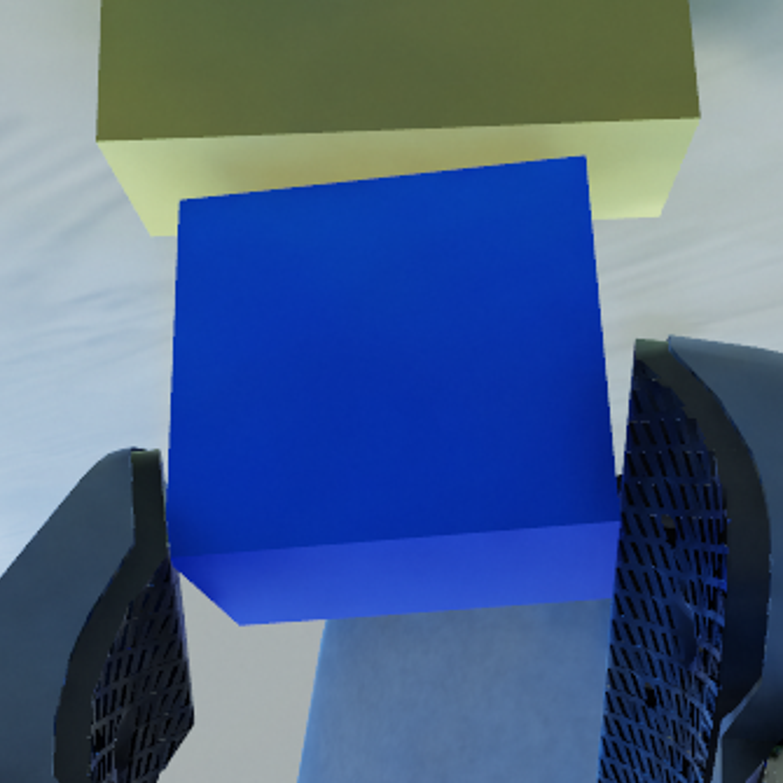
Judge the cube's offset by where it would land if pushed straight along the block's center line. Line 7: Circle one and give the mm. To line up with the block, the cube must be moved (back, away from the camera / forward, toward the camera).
Forward, toward the camera, 2.6 mm
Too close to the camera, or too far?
Too far.
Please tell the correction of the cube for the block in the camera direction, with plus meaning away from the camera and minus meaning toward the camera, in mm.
-2.6 mm
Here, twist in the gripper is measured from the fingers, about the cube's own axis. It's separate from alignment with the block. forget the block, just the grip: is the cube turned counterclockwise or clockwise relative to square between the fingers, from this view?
counterclockwise
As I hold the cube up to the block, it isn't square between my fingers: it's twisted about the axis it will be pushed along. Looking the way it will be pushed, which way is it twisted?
Counterclockwise
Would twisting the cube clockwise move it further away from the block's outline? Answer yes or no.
No
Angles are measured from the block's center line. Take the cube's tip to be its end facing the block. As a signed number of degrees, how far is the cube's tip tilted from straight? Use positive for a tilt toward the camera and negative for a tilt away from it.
-7°
